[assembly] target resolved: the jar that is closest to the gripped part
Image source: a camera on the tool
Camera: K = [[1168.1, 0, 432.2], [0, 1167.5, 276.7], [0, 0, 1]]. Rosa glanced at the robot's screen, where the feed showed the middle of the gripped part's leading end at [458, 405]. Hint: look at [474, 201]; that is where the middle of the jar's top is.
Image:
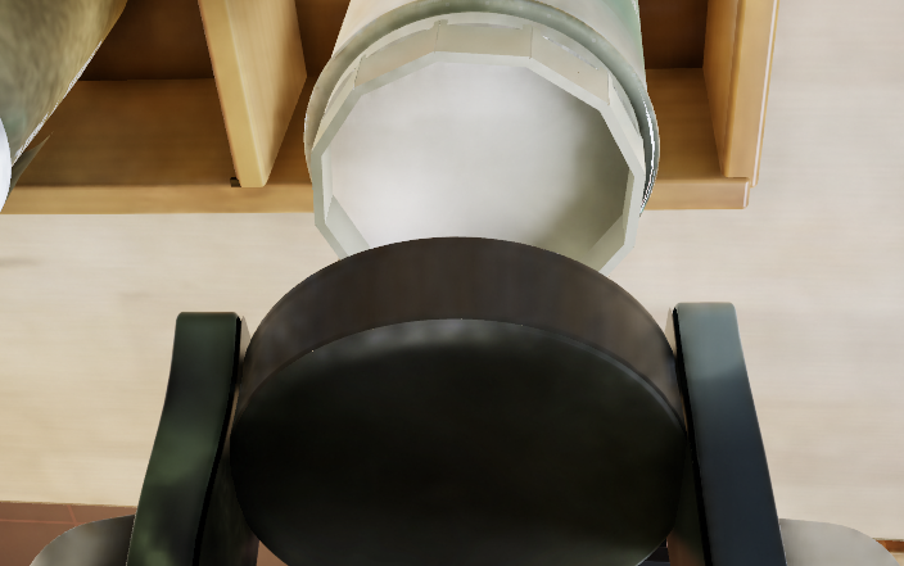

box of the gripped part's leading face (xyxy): [240, 236, 679, 537]
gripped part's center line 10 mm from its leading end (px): [457, 473]
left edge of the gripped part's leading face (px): [240, 391]
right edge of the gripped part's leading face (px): [675, 418]
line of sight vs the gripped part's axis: 47 degrees
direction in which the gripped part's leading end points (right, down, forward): [0.03, -0.66, 0.75]
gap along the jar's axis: 29.9 mm
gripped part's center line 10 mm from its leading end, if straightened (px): [451, 471]
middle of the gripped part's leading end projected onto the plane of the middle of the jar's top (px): [475, 246]
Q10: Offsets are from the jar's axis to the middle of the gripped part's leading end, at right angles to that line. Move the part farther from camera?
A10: No
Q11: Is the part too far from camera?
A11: Yes
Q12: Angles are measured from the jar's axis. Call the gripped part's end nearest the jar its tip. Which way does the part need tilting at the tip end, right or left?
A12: Right
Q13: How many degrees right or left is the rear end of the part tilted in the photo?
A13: 4° right.
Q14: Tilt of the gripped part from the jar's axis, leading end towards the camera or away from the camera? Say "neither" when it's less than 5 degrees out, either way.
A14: neither
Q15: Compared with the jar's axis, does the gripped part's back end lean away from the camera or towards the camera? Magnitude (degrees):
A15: away, 1 degree
